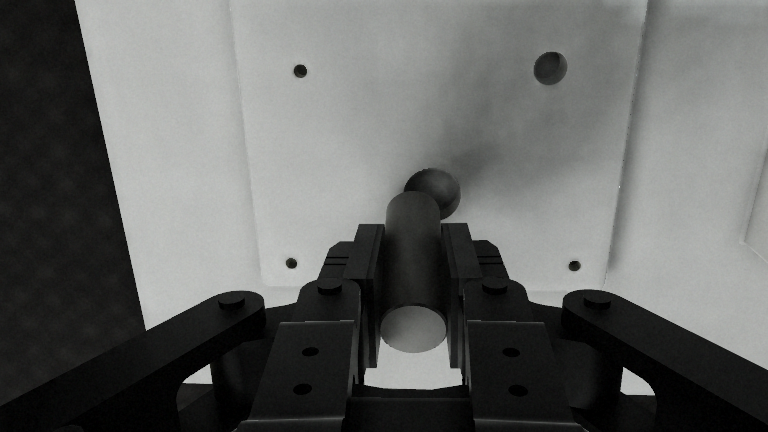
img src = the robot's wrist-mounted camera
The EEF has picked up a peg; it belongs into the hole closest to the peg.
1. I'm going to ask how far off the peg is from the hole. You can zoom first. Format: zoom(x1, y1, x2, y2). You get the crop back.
zoom(290, 100, 540, 350)
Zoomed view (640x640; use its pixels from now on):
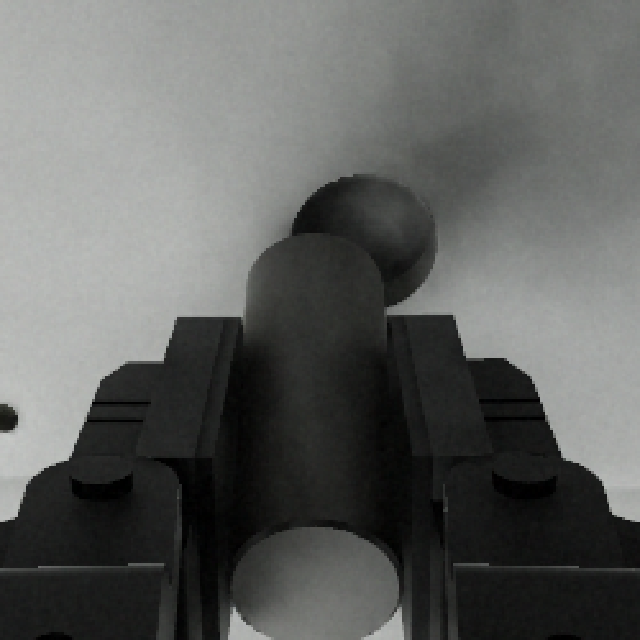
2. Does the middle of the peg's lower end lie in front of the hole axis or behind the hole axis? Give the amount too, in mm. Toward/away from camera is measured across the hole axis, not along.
4.1 mm behind
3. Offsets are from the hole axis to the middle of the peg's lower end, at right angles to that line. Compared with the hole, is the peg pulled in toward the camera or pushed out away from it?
Pushed out
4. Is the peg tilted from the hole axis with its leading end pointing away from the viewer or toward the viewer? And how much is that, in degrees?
10° toward
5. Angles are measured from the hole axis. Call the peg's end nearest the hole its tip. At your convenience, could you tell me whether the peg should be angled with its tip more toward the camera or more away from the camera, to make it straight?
Away
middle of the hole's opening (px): (363, 244)
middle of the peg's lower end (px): (314, 289)
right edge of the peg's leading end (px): (383, 288)
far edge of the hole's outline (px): (363, 311)
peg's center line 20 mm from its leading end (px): (314, 392)
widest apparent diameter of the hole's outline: 146 px
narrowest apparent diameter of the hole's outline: 134 px
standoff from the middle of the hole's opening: 3.8 mm
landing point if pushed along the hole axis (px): (315, 276)
